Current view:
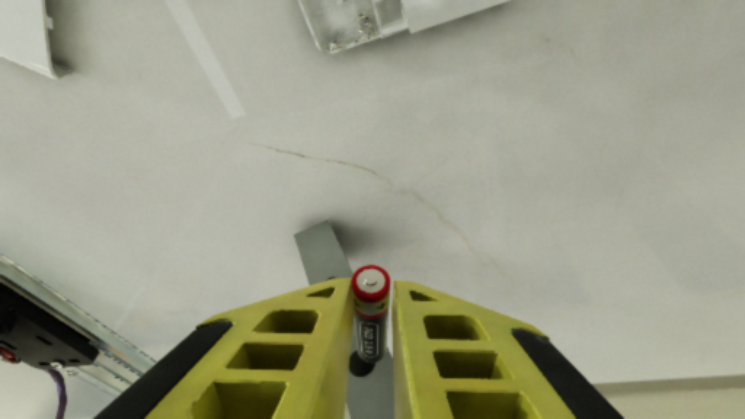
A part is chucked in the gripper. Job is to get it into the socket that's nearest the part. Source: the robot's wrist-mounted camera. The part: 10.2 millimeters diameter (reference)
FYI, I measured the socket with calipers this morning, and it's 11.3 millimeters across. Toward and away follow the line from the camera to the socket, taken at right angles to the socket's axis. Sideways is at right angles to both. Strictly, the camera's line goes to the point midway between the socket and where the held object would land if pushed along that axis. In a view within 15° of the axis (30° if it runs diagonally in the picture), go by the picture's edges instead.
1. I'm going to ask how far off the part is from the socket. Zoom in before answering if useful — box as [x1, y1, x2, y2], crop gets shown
[310, 269, 460, 419]
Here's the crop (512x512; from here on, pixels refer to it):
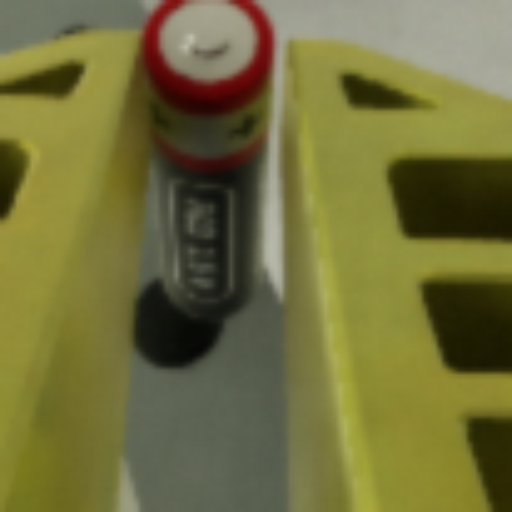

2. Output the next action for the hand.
Tilt the part's rear end 9.7° left and 11.7° farther from the camera, pivoting on its leading end. Shift the part 5.5 mm left and 7.0 mm farther from the camera. Then guide it straight in.
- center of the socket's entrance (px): (177, 317)
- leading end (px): (212, 271)
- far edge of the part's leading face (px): (189, 228)
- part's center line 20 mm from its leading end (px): (210, 181)
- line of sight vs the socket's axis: 30.0°
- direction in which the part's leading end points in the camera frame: [0.01, 0.69, 0.72]
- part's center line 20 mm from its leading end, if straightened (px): (157, 165)
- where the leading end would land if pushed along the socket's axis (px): (247, 341)
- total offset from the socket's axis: 8.9 mm
